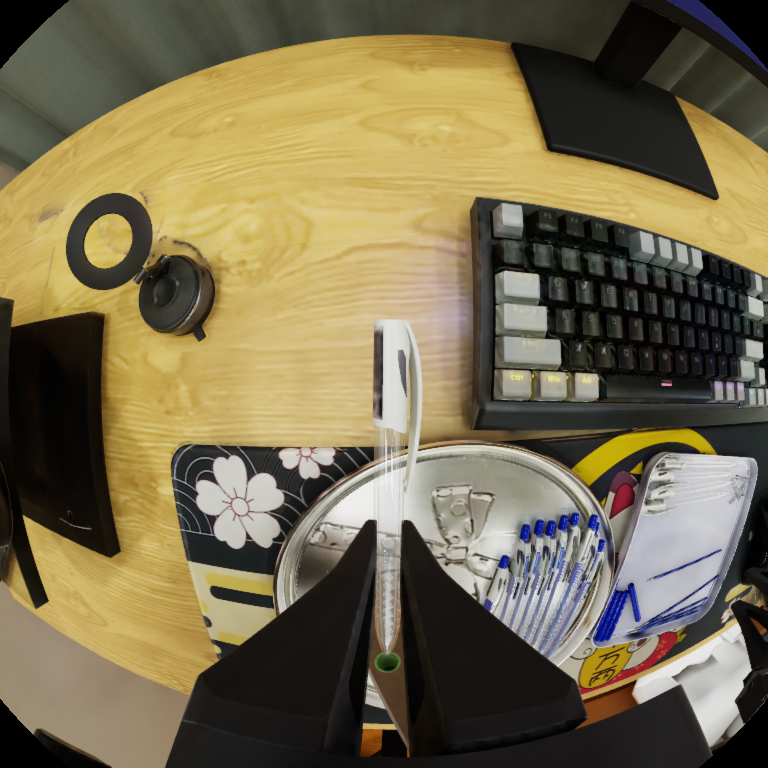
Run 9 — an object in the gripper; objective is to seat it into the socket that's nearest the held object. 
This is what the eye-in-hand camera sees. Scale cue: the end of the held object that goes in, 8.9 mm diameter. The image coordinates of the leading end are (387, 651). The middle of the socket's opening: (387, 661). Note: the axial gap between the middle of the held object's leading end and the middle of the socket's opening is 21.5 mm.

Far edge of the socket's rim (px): (385, 653)
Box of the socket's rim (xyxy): [376, 653, 398, 671]
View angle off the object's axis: 35°
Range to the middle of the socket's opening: 17.7 cm
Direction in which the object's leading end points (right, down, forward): [0.00, 0.98, 0.18]
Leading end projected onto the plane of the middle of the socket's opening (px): (390, 670)
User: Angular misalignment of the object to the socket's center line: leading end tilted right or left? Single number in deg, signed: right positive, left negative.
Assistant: -6
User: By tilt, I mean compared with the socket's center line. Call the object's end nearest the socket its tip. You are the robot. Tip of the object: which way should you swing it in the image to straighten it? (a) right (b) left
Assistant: a
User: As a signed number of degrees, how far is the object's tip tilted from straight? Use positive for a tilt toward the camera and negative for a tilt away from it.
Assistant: +8°
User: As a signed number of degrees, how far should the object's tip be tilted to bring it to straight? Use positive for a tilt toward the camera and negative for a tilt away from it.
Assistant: -8°
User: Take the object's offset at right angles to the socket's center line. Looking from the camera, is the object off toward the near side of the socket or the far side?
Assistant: Near side
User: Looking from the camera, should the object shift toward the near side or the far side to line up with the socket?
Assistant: Far side
